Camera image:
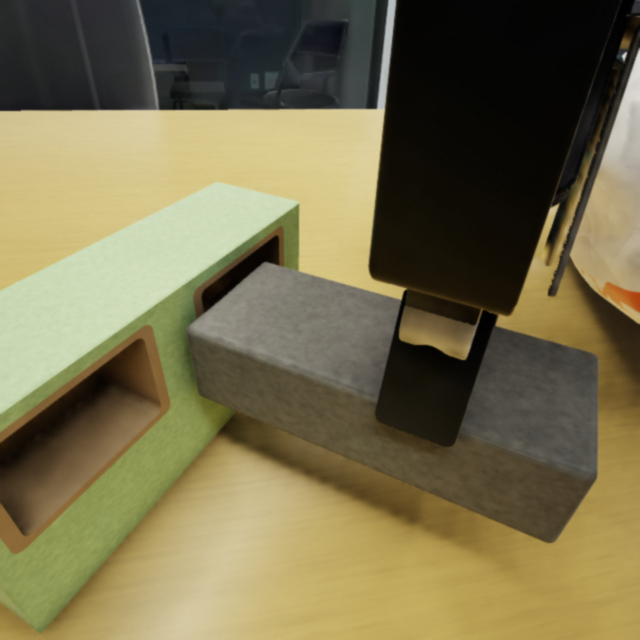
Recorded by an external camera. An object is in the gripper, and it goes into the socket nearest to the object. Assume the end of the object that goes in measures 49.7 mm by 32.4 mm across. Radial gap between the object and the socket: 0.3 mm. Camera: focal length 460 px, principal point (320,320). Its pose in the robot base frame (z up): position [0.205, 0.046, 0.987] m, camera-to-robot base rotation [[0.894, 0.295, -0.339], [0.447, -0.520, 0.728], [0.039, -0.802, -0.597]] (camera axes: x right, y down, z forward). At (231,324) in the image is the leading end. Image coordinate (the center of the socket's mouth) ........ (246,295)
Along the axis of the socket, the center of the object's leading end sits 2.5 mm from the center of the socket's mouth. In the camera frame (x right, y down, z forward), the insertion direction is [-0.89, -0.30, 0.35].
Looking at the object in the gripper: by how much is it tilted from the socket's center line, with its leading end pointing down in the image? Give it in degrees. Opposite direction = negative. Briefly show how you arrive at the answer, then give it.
Leading end at (231,324)
50 mm back along its center line: (353,366)
If it were straight, that would be at (352,369)
The difference has a component of 3.0 px up in the image
At about 2.93 px/mm, that's 3.0 / 2.93 = 1.0 mm
Its rear end leans asin(1.0 / 50) = 1° that way, so its leading end points down in the image
Final answer: +1

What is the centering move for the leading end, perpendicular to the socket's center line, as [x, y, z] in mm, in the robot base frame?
[0.1, 13.9, 4.4]

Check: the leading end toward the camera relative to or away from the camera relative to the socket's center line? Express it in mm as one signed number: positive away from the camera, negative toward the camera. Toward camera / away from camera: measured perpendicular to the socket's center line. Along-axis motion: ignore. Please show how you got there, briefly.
Leading end at (231,324), socket at (246,295)
Gap along the axis ≈ 2.5 mm
Pushed straight in, it lands at (226,322)
Its miss has a component of 9.9 px toward the camera
Scale that way ≈ 1.32 px/mm
Offset = 9.9 / 1.32 = 7.5 mm
Final answer: -7.5

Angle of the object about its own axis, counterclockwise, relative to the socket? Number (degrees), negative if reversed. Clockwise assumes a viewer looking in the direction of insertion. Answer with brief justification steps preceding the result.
Across its leading end, its midline runs from (227,289) to (235,356)
Matched to the socket, that would run from (227,289) to (235,356)
So it's rolled about 0°
Final answer: 0

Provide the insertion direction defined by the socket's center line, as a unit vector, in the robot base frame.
[-1.00, 0.01, 0.00]

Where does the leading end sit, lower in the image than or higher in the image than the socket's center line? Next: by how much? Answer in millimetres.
Lower, 12.5 mm

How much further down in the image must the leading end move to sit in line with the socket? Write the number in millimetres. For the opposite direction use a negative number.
-12.5

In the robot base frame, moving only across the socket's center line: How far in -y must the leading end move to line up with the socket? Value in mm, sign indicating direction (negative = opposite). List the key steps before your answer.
Move down in the image ≈ -12.5 mm, along [-0.01, -0.67, -0.75]
Move away from the camera ≈ 7.5 mm, along [0.01, 0.75, -0.67]
y: -12.5 × -0.67 + 7.5 × 0.75 = 14.0 mm
Final answer: -14.0

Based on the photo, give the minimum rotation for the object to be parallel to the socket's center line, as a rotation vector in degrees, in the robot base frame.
[0, 1, -1]

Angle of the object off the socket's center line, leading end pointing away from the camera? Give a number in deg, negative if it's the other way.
0
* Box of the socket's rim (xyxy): [200, 233, 280, 364]
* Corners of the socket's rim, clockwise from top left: (200,291), (278,233), (280,298), (211,364)
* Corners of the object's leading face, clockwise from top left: (182,326), (263,259), (267,323), (196,396)
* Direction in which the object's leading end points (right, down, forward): [-0.90, -0.28, 0.34]
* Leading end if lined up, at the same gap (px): (251,297)
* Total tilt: 1 degree
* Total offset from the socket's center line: 14.6 mm
